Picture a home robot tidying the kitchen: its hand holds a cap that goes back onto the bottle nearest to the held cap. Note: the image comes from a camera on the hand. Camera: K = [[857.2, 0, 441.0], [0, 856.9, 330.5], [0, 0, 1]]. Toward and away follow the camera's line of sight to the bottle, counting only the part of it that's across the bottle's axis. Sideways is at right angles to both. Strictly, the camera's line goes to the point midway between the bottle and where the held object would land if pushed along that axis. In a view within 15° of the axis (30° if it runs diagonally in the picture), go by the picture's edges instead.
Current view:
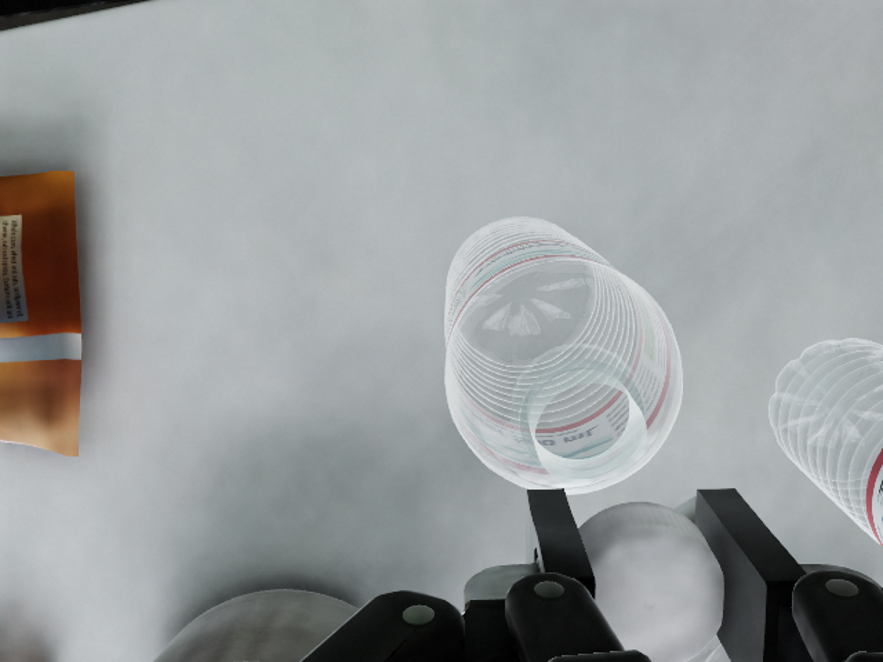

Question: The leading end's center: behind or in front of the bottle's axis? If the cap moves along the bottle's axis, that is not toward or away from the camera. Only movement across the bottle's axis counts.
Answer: behind
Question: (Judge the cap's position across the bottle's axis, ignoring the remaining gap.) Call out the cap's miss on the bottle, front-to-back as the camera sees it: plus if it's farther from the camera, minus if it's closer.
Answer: +15 mm
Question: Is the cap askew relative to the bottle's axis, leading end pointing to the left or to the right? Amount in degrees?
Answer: 0°
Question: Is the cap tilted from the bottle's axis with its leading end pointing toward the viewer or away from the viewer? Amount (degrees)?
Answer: away, 1°
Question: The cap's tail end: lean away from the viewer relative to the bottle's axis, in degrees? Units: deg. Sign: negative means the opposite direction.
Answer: -1
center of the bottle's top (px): (582, 420)
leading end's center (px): (636, 572)
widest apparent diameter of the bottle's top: 127 px
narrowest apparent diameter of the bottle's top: 117 px
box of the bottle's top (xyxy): [521, 360, 644, 478]
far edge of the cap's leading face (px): (665, 634)
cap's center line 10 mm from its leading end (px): (648, 600)
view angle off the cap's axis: 30°
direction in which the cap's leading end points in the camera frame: [0.01, -0.21, 0.98]
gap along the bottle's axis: 41 mm
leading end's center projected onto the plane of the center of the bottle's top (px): (597, 483)
